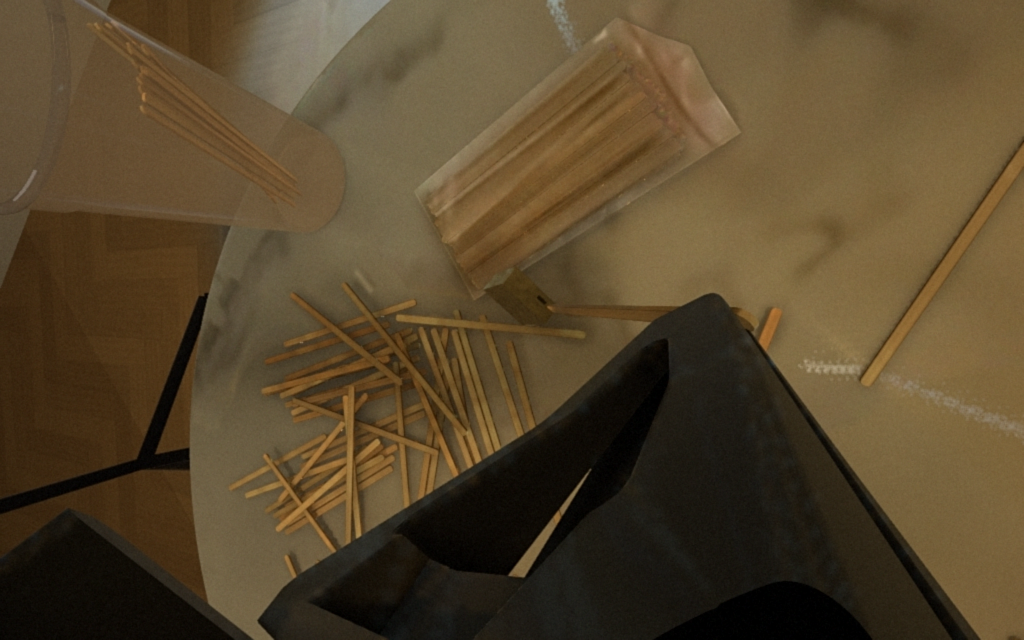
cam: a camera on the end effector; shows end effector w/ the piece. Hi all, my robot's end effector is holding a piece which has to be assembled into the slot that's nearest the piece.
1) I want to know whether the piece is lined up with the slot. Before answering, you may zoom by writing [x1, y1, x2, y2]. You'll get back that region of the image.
[510, 260, 610, 360]
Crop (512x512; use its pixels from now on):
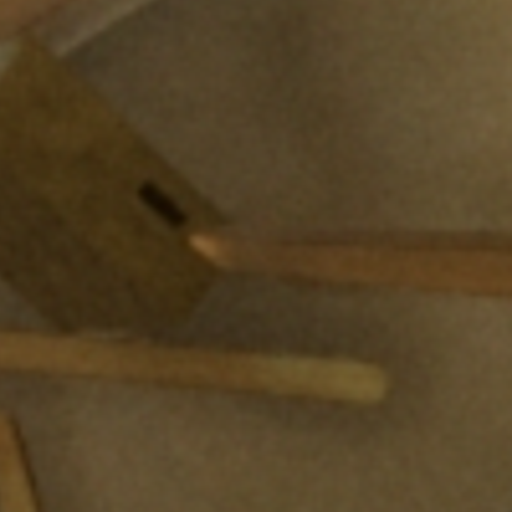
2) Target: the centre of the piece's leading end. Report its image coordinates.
x=208, y=248
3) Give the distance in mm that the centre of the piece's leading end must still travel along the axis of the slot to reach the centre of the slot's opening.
10 mm
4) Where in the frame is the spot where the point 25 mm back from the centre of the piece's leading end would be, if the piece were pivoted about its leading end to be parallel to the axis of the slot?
x=344, y=234
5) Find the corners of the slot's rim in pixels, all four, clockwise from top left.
x=148, y=178, x=189, y=216, x=176, y=233, x=135, y=194
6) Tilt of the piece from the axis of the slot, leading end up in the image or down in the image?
up
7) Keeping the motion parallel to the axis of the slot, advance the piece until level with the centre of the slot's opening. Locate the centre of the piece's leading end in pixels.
x=163, y=253
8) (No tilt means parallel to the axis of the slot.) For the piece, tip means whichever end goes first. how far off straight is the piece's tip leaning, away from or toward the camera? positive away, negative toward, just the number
+13°
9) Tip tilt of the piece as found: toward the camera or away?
As found, the tip is tilted 13° away from the camera.
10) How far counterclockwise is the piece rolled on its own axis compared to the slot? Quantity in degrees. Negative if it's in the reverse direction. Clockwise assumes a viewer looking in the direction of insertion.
0
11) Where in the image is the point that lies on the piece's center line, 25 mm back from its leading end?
x=284, y=253
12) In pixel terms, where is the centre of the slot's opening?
x=162, y=205
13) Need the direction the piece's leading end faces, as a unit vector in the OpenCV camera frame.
[-0.16, -0.04, 0.99]
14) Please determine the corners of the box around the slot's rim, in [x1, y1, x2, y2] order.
[135, 178, 189, 233]
